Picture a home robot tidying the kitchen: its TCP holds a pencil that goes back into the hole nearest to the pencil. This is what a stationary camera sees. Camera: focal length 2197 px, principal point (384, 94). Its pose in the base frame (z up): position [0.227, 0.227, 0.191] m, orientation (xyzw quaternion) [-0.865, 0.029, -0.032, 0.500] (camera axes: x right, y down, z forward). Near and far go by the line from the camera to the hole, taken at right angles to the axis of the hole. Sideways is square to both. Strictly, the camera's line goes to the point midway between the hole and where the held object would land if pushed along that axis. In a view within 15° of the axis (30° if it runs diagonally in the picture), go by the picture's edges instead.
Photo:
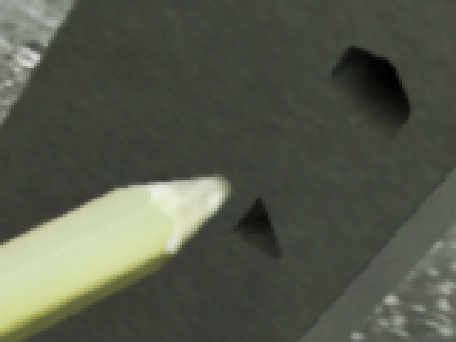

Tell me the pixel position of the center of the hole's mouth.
(370, 93)

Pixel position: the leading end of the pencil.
(225, 185)

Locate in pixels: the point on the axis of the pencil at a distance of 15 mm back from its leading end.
(107, 244)

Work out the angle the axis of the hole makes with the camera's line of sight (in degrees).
47

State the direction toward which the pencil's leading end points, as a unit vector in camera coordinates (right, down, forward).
[0.66, -0.32, 0.68]

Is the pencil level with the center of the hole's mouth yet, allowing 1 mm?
No

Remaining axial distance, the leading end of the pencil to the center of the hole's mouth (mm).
20 mm

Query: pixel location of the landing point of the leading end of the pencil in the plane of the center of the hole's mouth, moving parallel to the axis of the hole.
(360, 103)

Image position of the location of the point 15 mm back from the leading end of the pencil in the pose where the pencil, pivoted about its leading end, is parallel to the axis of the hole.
(114, 253)

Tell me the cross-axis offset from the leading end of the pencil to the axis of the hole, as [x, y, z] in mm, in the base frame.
[0.9, -0.9, 1.7]

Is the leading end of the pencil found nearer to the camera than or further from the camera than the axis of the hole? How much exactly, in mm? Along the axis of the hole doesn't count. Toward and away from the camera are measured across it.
2 mm further

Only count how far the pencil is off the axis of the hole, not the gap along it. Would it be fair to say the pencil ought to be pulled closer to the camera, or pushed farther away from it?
pulled

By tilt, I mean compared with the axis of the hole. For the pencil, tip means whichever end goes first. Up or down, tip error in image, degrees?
Down 4°

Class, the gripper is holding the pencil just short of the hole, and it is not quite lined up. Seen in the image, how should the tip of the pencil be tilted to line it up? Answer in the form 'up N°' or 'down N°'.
up 4°

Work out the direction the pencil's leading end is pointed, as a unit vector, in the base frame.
[0.72, 0.69, -0.04]

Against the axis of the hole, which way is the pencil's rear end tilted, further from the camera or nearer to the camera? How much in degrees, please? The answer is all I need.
1° further

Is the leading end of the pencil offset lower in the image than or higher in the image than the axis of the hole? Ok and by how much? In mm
0 mm
